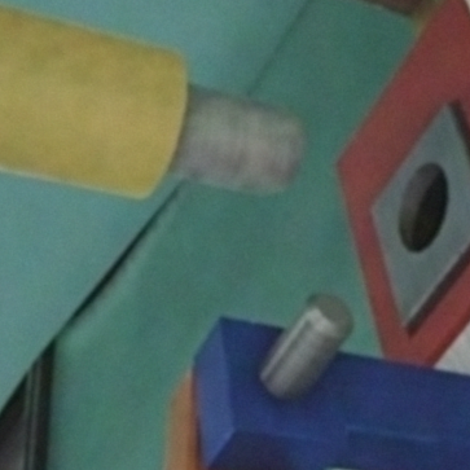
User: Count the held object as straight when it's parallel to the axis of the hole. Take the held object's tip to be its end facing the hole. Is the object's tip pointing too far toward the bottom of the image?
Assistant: No

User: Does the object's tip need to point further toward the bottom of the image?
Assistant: Yes

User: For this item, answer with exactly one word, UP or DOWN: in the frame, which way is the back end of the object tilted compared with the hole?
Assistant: DOWN

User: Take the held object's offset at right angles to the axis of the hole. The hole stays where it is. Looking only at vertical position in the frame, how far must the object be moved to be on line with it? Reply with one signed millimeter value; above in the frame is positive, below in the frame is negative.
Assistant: -2.6 mm

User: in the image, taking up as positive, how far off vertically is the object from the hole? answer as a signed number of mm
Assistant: +2.6 mm

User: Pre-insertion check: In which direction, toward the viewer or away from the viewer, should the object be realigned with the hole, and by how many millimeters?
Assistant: Toward the viewer, 4.7 mm

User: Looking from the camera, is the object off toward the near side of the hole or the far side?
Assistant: Far side

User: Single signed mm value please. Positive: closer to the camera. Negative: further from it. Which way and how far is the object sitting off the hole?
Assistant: -4.7
